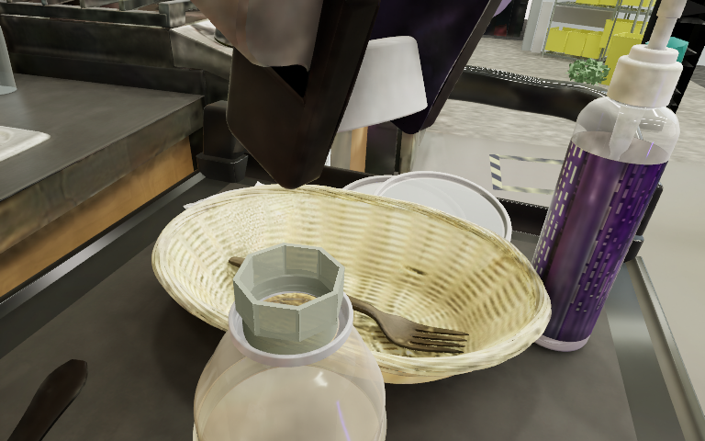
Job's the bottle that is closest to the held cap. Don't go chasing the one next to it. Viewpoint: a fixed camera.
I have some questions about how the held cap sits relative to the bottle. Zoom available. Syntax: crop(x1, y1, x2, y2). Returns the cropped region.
crop(110, 0, 540, 430)
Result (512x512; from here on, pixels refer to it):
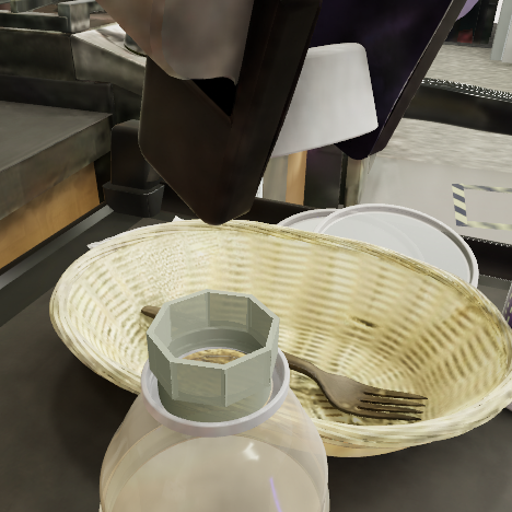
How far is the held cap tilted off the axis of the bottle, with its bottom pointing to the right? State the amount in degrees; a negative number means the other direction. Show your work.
Bottom at (282, 146)
10 mm back along its center line: (270, 88)
If it were straight, that would be at (285, 88)
The difference has a component of 13.6 px to the left
At about 5.86 px/mm, that's 13.6 / 5.86 = 2.3 mm
Its rear end leans asin(2.3 / 10) = 13° that way, so its bottom points to the right
So: 13
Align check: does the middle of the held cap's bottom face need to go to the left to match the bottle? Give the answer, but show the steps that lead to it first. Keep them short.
Bottom at (282, 146), bottle at (214, 324)
Gap along the axis ≈ 40.4 mm
Pushed straight on, it lands at (274, 326)
Its miss has a component of 60.3 px to the right
Scale that way ≈ 4.63 px/mm
Offset = 60.3 / 4.63 = 13.0 mm
So: Yes
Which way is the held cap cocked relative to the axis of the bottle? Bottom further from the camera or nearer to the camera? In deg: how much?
Nearer, 15°
